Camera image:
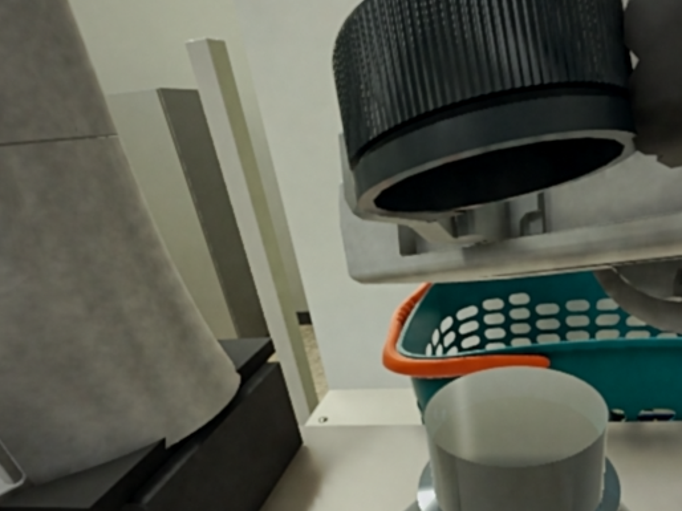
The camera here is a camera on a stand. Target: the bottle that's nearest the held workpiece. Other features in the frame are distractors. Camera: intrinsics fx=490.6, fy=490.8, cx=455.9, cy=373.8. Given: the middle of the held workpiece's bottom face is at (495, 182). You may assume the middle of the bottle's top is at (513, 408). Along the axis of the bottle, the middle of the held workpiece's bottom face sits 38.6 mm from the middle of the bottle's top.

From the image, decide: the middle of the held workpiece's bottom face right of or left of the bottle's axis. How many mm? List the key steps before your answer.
Leading end at (495, 182), bottle at (513, 408)
Gap along the axis ≈ 38.6 mm
Pushed straight on, it lands at (507, 413)
Its miss has a component of 6.7 px left
Scale that way ≈ 5.61 px/mm
Offset = 6.7 / 5.61 = 1.2 mm
Answer: 1.2 mm left

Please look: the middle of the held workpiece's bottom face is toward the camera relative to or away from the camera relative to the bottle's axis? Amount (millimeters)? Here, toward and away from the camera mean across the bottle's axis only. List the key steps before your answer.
Leading end at (495, 182), bottle at (513, 408)
Gap along the axis ≈ 38.6 mm
Pushed straight on, it lands at (507, 413)
Its miss has a component of 4.2 px toward the camera
Scale that way ≈ 3.03 px/mm
Offset = 4.2 / 3.03 = 1.4 mm
Answer: 1.4 mm toward

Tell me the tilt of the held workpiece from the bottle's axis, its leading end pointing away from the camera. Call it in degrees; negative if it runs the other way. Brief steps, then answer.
If it were straight, the held workpiece would be seen about 83° from end-on
It's seen about 100° from end-on
Its rear end leans 100 - 83 = 17° away from the camera, so its leading end points toward the camera
Answer: -17

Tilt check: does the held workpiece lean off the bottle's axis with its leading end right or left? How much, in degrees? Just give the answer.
7° right

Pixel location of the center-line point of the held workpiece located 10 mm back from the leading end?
(482, 107)

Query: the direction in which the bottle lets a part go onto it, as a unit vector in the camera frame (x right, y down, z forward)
[0.09, 0.88, 0.47]

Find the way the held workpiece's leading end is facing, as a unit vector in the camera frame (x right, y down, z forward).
[0.19, 0.97, 0.17]
